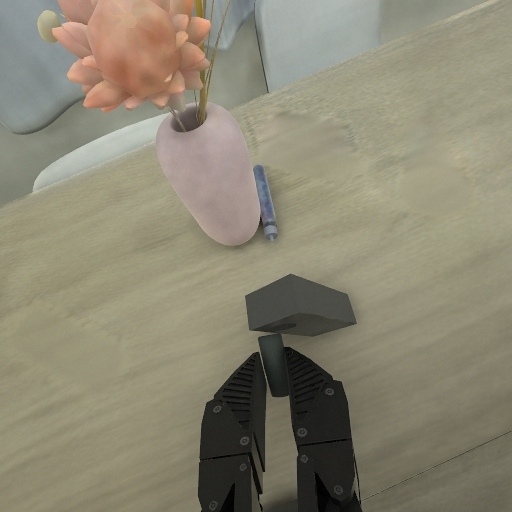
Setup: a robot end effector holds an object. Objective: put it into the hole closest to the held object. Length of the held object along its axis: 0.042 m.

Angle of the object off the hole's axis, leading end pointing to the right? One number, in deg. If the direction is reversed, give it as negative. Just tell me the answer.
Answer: -1
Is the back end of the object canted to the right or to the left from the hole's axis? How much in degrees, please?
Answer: right, 1°
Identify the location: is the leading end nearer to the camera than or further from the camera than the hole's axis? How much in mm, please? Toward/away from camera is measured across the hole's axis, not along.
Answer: Can't tell exactly from this view: somewhere between 6 mm nearer and 8 mm further. A closer look or another angle would help.
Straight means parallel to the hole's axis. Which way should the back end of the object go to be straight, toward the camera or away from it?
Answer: Toward the camera, by 11°.
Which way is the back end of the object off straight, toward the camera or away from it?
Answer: Away from the camera, by 11°.
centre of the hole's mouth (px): (283, 327)
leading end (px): (269, 334)
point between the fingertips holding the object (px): (274, 366)
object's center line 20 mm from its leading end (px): (274, 363)
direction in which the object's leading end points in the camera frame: [-0.17, -0.94, 0.30]
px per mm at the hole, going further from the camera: 0.3
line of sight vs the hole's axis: 78°
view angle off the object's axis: 90°
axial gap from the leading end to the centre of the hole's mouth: 3 mm
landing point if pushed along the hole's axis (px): (268, 330)
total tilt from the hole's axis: 11°
